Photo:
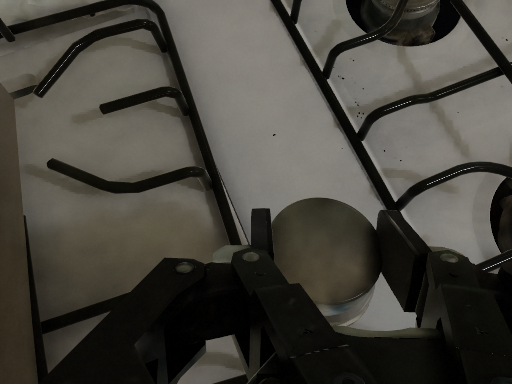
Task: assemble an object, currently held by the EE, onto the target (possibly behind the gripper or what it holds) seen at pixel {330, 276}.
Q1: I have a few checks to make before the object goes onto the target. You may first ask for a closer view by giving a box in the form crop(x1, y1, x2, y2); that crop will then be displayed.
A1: crop(200, 170, 410, 380)
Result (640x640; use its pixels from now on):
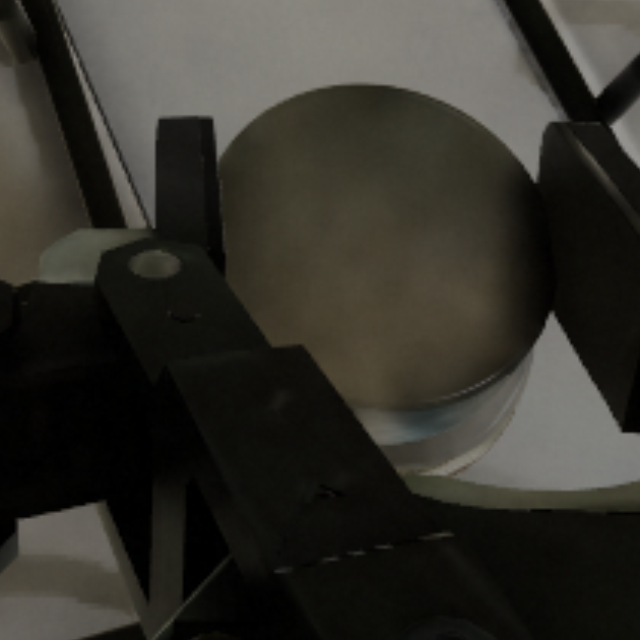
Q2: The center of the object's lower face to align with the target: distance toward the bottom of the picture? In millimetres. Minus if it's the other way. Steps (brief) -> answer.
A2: Lower end at (361, 278), target at (397, 323)
Gap along the axis ≈ 11.7 mm
Pushed straight on, it lands at (352, 295)
Its miss has a component of 28.3 px toward the top of the picture
Scale that way ≈ 7.11 px/mm
Offset = 28.3 / 7.11 = 4.0 mm
So: 4.0
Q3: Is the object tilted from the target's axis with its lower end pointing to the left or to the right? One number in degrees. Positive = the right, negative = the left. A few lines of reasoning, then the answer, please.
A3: Lower end at (361, 278)
10 mm back along its center line: (374, 245)
If it were straight, that would be at (370, 261)
The difference has a component of 5.7 px to the right
At about 7.94 px/mm, that's 5.7 / 7.94 = 0.7 mm
Its top leans asin(0.7 / 10) = 4° that way, so its lower end points to the left
So: -4
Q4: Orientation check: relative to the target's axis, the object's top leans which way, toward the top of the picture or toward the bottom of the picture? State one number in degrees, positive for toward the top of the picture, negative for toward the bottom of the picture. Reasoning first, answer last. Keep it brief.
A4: Lower end at (361, 278)
10 mm back along its center line: (374, 245)
If it were straight, that would be at (370, 261)
The difference has a component of 15.9 px toward the top of the picture
At about 7.8 px/mm, that's 15.9 / 7.8 = 2.0 mm
Its top leans asin(2.0 / 10) = 12° that way, so its lower end points toward the bottom of the picture
So: 12
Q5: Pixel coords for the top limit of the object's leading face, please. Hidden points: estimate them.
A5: (347, 132)
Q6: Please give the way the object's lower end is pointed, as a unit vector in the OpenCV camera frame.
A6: [-0.05, 0.54, 0.84]
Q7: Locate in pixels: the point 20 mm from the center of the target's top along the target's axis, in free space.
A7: (419, 295)
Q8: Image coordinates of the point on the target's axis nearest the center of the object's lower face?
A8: (409, 307)
